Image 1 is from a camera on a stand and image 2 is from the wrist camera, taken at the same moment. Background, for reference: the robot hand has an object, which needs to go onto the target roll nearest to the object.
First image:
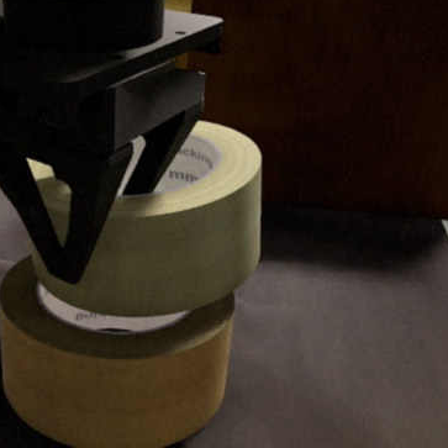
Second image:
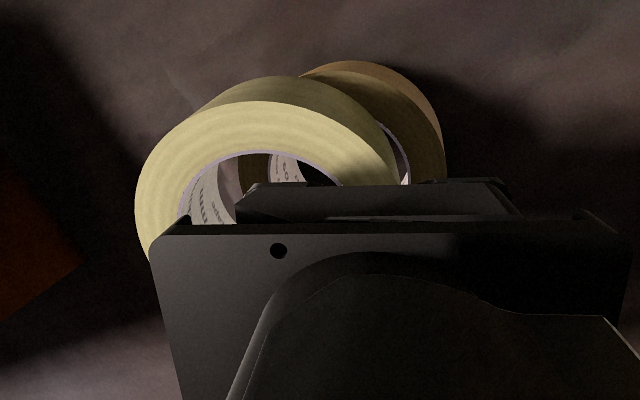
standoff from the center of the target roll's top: 12.8 mm
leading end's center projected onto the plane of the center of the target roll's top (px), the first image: (143, 269)
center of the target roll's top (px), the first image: (116, 287)

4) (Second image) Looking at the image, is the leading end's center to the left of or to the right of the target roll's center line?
left
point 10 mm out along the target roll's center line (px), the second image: (332, 188)

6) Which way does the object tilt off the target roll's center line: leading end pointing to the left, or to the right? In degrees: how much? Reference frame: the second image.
left, 8 degrees

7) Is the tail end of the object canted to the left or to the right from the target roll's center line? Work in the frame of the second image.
right
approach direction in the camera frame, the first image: [-0.03, 0.93, 0.38]
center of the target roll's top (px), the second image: (336, 181)
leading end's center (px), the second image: (287, 187)
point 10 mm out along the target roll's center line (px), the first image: (117, 268)
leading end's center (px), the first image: (144, 247)
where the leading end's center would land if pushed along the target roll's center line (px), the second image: (294, 179)

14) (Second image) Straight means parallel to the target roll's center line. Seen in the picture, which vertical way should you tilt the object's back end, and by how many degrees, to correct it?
Up, 3°

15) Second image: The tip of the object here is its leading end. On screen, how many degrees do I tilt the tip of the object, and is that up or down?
3°, down
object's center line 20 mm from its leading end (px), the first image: (141, 212)

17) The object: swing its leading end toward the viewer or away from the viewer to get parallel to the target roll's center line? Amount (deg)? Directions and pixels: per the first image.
toward, 5 degrees
